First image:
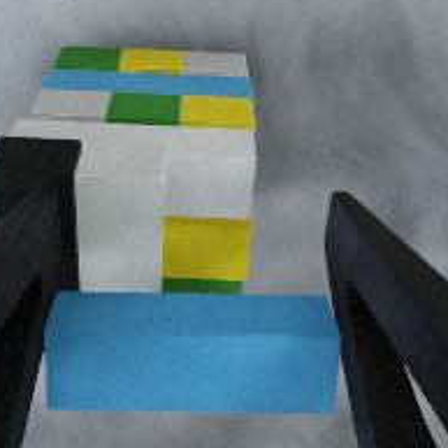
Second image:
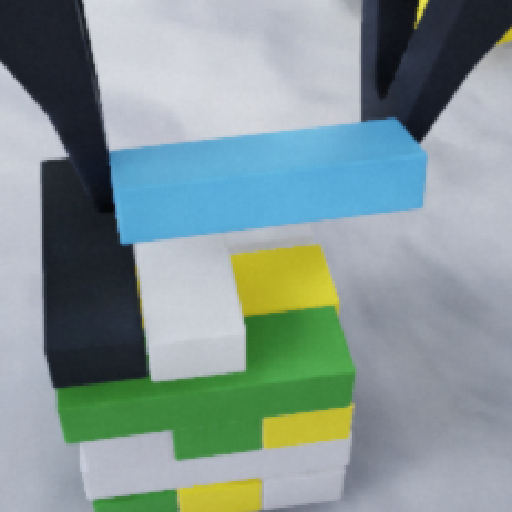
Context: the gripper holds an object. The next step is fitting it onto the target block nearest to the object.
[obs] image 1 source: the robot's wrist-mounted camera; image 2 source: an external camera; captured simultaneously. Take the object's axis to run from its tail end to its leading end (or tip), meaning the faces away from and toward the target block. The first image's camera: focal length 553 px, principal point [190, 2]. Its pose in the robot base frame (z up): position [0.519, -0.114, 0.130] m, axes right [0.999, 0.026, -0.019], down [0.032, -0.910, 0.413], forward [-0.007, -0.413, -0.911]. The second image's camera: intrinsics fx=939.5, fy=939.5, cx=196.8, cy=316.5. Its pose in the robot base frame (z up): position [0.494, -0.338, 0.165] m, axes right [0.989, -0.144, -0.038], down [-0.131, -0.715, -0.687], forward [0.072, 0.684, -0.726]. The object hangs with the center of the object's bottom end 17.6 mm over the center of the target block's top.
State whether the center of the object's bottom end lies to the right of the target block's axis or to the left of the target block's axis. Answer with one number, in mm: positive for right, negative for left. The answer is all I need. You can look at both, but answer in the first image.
-2.9
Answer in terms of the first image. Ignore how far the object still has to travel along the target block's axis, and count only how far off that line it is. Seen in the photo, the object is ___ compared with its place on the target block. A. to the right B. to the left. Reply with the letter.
B
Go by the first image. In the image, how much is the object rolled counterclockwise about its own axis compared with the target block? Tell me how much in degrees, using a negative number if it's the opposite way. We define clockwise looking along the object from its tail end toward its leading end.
1
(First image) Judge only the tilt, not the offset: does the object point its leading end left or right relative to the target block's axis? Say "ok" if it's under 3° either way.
ok
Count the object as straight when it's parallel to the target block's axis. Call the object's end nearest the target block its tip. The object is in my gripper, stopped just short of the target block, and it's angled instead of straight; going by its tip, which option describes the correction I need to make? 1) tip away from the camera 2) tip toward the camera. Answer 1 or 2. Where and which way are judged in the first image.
2
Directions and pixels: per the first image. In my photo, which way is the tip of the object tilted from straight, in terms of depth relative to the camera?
Away from the camera
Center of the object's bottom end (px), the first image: [191, 329]
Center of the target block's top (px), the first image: [205, 254]
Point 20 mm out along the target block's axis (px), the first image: [206, 342]
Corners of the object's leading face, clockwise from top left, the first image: [57, 289], [327, 294], [322, 367], [59, 363]
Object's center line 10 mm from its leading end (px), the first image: [191, 373]
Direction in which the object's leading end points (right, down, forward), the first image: [0.00, -0.19, 0.98]
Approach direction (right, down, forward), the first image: [0.02, -0.41, 0.91]
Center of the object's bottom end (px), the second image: [265, 206]
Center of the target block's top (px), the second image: [279, 277]
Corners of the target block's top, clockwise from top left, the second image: [219, 254], [320, 241], [342, 302], [234, 316]
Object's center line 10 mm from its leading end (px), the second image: [263, 152]
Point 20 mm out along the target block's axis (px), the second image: [281, 193]
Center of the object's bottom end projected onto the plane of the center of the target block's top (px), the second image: [263, 278]
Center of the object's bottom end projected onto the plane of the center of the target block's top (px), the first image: [192, 253]
